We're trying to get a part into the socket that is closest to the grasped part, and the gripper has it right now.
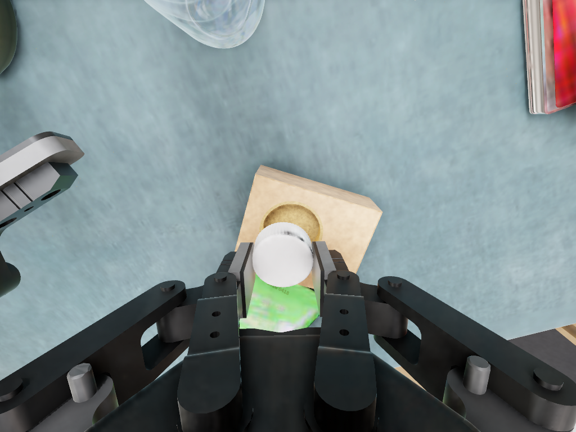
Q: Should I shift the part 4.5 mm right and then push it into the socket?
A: Not yet. Tilt the part's rear end 3° to the near side, pivoting on its leading end. Then make that move, and push it straight in.
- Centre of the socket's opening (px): (291, 231)
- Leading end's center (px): (283, 247)
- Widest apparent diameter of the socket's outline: 58 px
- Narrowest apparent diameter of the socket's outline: 53 px
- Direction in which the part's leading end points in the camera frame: [-0.01, -0.39, 0.92]
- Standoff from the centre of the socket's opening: 26.7 mm
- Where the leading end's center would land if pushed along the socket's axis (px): (284, 229)
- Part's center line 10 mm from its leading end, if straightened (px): (282, 255)
